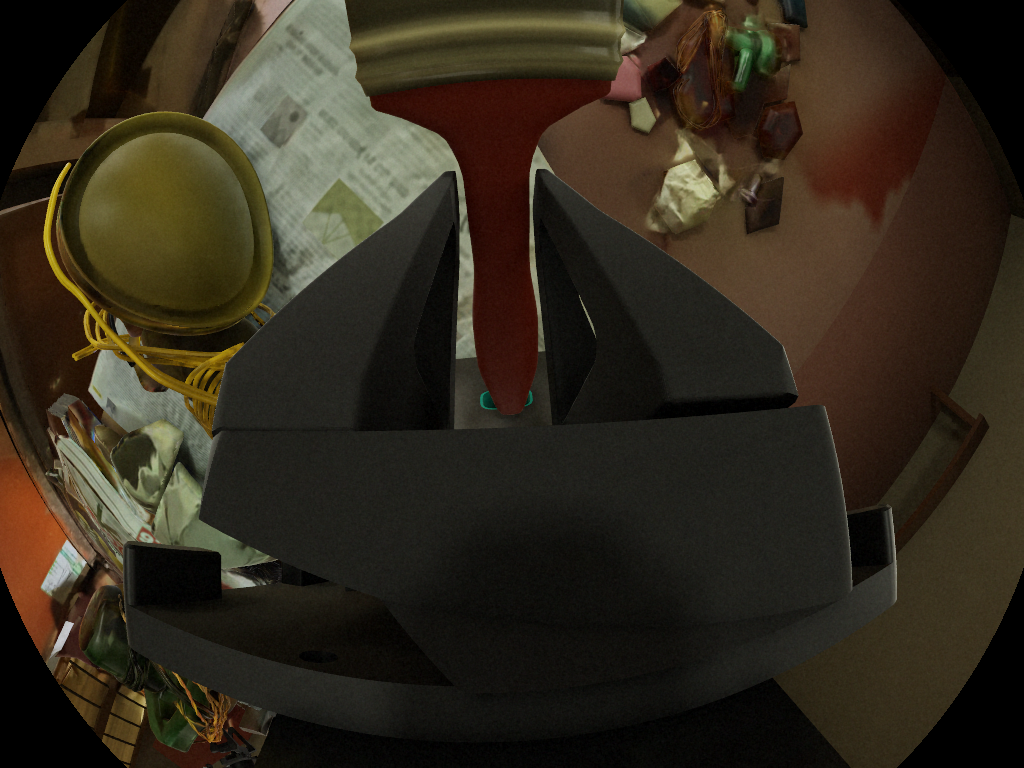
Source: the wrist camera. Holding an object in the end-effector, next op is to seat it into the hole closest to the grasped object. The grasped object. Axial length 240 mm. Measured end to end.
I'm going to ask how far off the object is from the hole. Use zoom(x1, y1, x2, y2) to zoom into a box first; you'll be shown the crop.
zoom(390, 260, 630, 500)
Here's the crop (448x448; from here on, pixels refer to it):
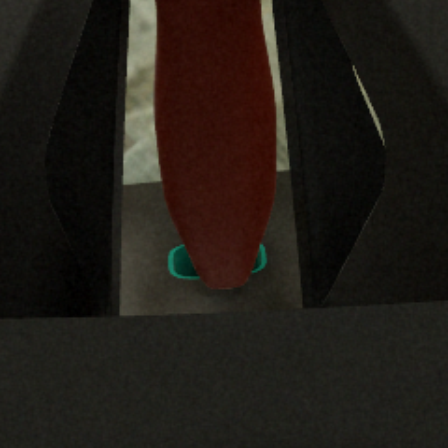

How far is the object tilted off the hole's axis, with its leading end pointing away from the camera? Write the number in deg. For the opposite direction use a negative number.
8

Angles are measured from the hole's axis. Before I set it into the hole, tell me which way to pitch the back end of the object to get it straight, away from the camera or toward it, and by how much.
Away from the camera by 8°

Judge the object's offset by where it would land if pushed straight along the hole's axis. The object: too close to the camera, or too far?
Too close

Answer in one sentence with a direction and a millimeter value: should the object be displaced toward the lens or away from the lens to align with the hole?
It should be displaced 11.2 mm away from the lens.
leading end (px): [225, 283]
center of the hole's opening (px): [217, 258]
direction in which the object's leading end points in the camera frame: [0.03, 0.56, 0.83]
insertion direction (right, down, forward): [0.04, 0.67, 0.74]
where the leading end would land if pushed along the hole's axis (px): [226, 291]
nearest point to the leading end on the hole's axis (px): [216, 250]
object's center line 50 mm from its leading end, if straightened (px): [214, 130]
